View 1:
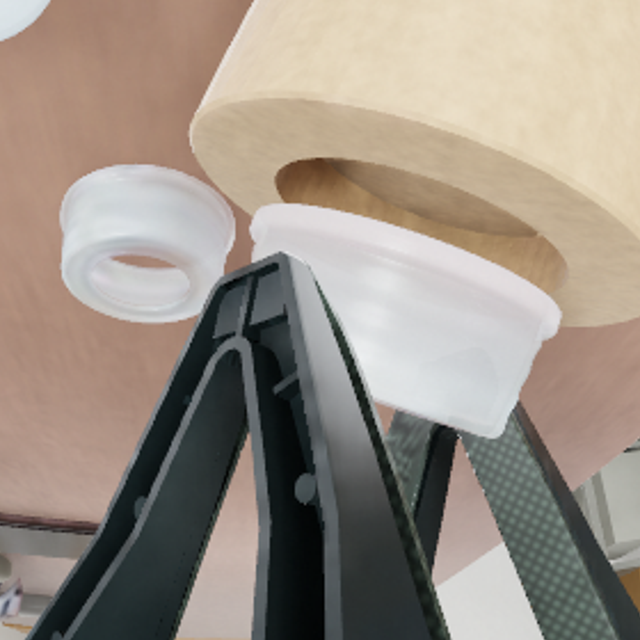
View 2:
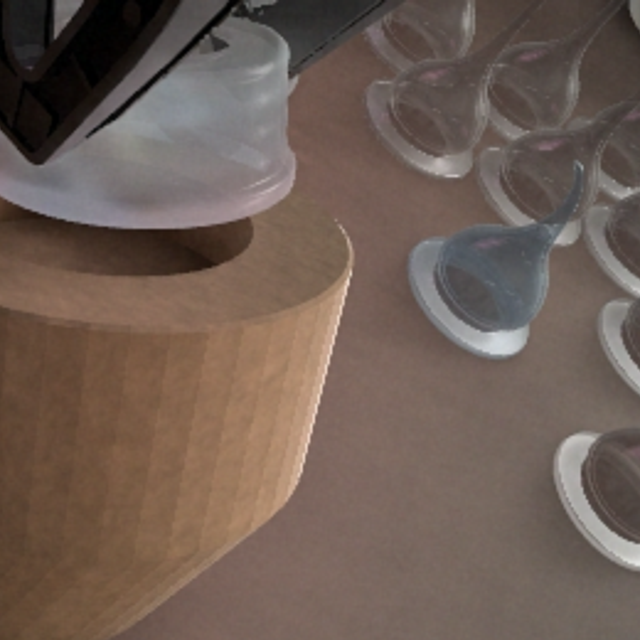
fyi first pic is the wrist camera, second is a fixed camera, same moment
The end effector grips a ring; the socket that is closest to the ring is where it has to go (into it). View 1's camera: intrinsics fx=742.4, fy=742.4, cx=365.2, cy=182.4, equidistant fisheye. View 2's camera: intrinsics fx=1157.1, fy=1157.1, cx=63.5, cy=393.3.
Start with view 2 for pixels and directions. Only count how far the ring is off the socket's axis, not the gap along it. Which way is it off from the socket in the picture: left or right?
Right
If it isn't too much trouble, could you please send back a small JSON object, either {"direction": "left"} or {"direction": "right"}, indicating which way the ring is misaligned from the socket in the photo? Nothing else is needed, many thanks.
{"direction": "right"}
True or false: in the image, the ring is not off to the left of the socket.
True
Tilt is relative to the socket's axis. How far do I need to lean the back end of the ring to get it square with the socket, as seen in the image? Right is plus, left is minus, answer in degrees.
4°
